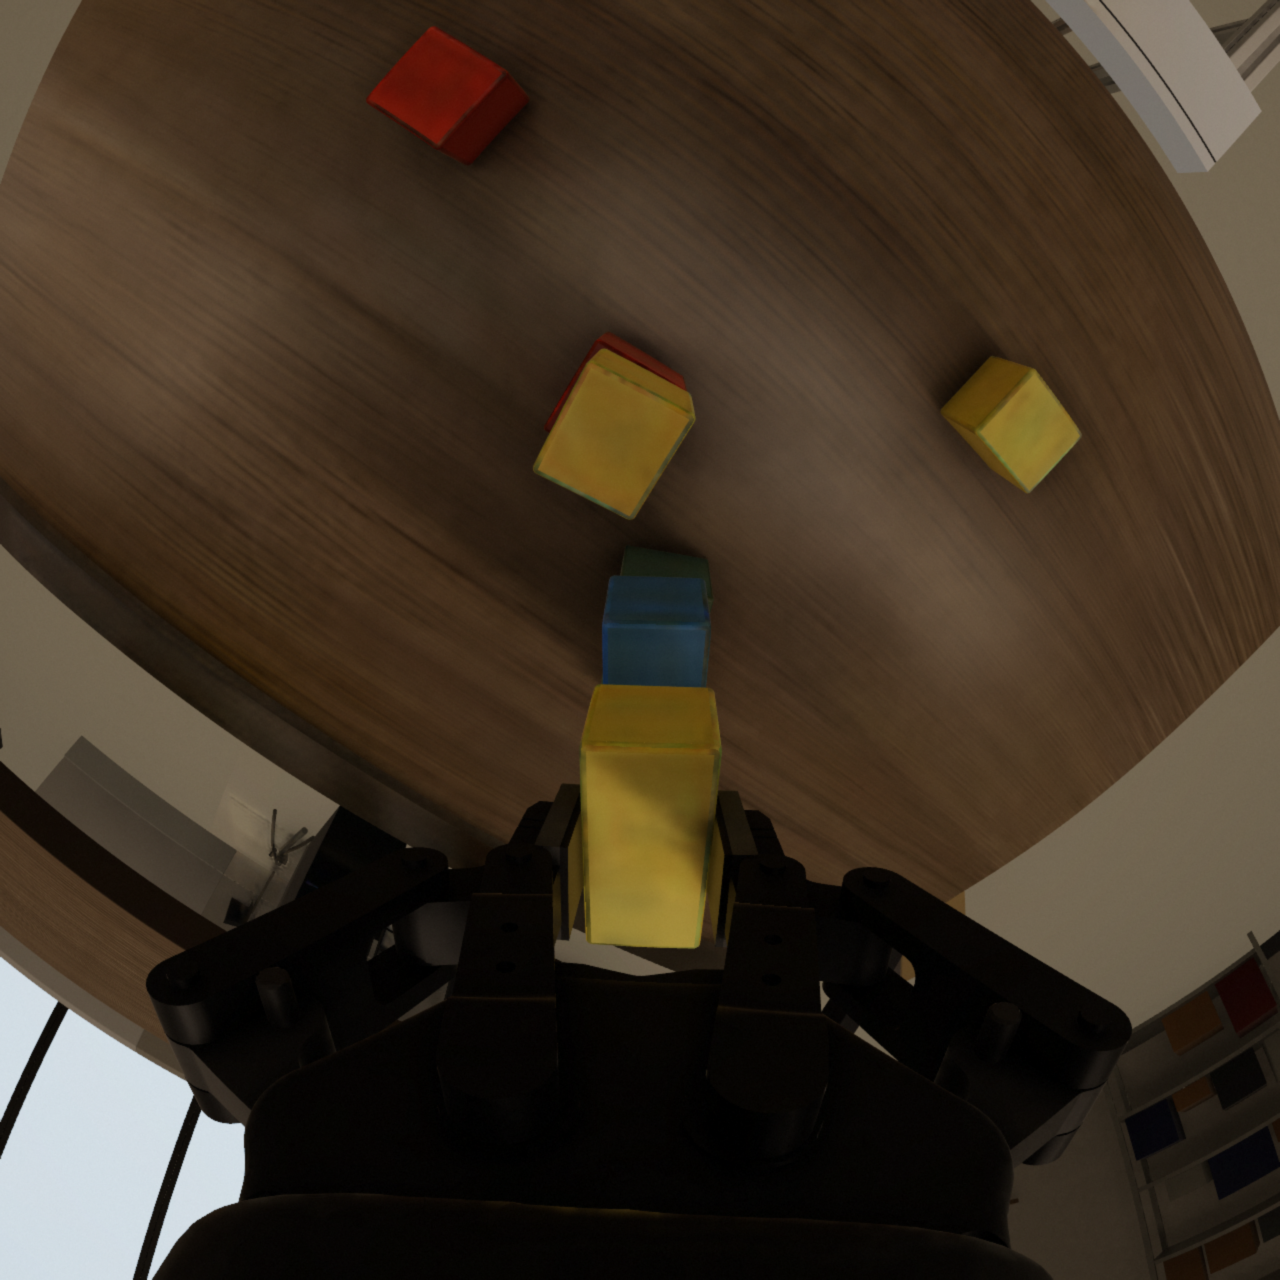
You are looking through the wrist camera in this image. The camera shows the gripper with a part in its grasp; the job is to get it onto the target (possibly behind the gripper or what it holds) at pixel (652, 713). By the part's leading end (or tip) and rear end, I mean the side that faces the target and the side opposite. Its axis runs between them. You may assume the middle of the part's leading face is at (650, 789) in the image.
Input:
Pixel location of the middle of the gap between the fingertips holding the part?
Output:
(648, 834)
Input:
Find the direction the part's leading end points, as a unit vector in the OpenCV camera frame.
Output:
[0.04, -0.36, 0.93]
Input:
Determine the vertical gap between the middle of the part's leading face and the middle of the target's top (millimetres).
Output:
26.6
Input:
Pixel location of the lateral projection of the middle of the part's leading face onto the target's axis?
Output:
(650, 777)
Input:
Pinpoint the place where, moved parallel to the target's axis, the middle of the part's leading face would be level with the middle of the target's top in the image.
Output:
(652, 725)
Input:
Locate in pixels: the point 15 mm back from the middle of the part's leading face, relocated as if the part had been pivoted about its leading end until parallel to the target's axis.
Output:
(648, 832)
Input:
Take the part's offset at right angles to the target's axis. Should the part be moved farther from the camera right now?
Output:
No
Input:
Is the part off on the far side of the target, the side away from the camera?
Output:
Yes
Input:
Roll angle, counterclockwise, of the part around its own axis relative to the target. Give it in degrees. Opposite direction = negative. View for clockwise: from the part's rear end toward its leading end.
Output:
-1
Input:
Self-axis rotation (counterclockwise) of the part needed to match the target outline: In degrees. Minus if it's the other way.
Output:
1
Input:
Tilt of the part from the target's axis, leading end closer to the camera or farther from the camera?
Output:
farther
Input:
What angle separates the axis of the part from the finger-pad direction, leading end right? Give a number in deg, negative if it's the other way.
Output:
0
